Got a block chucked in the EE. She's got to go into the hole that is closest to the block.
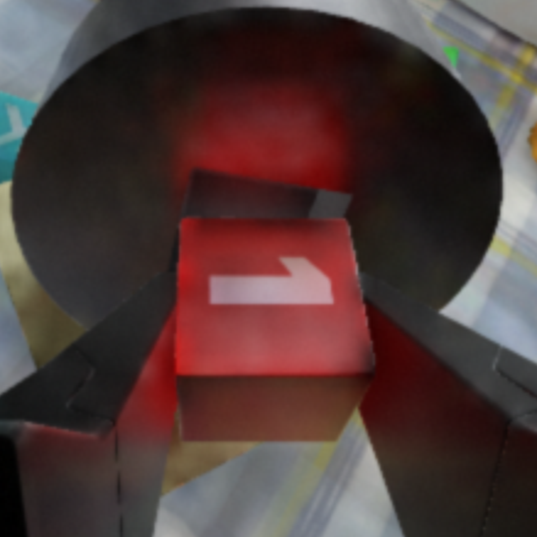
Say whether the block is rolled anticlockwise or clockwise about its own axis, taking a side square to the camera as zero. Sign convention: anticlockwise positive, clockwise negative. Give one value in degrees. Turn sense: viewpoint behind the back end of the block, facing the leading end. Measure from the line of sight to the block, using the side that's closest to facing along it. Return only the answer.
-7
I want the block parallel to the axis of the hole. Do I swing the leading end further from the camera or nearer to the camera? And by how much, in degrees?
Further, 11°
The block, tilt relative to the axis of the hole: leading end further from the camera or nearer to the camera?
Nearer
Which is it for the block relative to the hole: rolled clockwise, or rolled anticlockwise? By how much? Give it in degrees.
Anticlockwise, 11°
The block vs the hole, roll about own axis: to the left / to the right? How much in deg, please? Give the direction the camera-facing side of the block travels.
Left, 11°
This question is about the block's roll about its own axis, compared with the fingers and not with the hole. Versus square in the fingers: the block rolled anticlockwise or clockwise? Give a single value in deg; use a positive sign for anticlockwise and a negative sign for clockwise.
0
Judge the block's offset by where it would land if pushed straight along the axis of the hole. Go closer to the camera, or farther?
Closer.
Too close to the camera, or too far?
Too far.
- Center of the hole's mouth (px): [252, 242]
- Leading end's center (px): [257, 264]
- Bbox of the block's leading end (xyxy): [180, 215, 348, 303]
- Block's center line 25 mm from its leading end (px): [265, 388]
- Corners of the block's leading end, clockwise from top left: [180, 215], [348, 216], [320, 303], [183, 303]
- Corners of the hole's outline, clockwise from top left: [191, 166], [353, 194], [302, 303], [164, 283]
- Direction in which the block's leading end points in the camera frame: [-0.01, -0.78, 0.63]
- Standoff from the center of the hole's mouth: 4 mm
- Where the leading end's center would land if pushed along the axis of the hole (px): [257, 251]
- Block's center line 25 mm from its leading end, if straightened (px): [264, 374]
